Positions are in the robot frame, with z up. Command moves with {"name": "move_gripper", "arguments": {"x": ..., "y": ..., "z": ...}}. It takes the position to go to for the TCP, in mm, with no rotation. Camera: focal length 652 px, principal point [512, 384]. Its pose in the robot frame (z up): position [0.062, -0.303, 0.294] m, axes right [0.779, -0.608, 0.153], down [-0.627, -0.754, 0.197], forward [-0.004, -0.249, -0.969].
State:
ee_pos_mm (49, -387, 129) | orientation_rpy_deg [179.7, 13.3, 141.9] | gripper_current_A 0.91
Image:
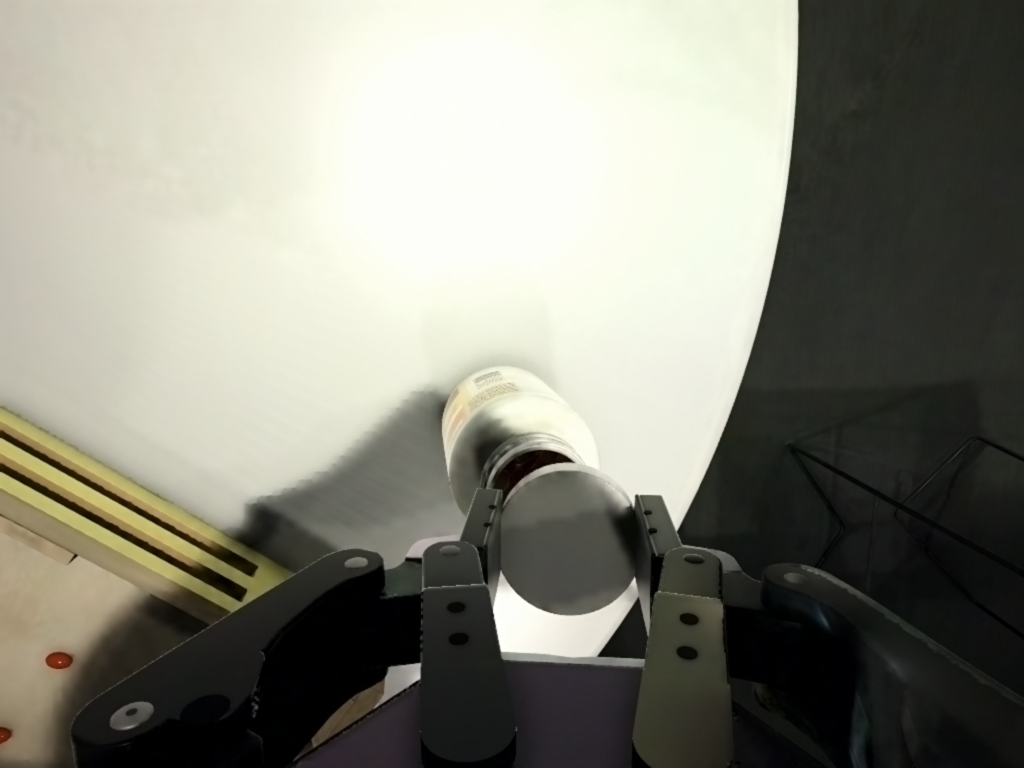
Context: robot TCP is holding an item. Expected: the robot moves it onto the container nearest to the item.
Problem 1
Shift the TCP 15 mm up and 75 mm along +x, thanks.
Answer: {"name": "move_gripper", "arguments": {"x": 124, "y": -387, "z": 144}}
